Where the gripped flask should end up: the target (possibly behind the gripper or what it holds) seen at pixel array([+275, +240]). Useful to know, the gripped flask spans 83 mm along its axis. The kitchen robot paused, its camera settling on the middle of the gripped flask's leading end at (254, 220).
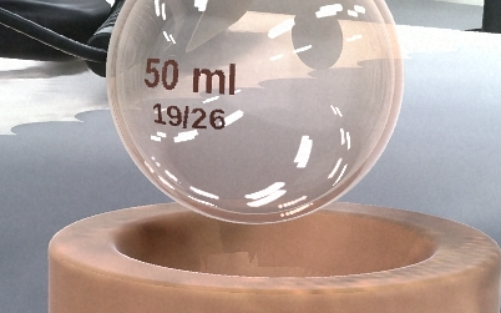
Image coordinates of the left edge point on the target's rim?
(113, 237)

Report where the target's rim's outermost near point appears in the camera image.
(275, 276)

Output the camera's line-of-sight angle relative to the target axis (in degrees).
78°

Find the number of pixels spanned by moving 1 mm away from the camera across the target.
1.2

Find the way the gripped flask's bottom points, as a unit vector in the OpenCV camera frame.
[0.00, 0.97, 0.24]

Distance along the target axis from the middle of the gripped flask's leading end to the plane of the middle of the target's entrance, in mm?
4.5 mm

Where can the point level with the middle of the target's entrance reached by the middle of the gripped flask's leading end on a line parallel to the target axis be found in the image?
(254, 245)

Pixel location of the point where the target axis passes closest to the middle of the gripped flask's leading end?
(275, 214)

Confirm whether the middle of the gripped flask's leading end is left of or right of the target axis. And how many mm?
left, 3.6 mm

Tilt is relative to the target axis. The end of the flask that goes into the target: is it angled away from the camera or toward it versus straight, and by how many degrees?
Away from the camera, 2°

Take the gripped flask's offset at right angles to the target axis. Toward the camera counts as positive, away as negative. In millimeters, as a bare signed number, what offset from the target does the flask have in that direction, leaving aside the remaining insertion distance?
5.1

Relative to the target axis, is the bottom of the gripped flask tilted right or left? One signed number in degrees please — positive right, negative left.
+1
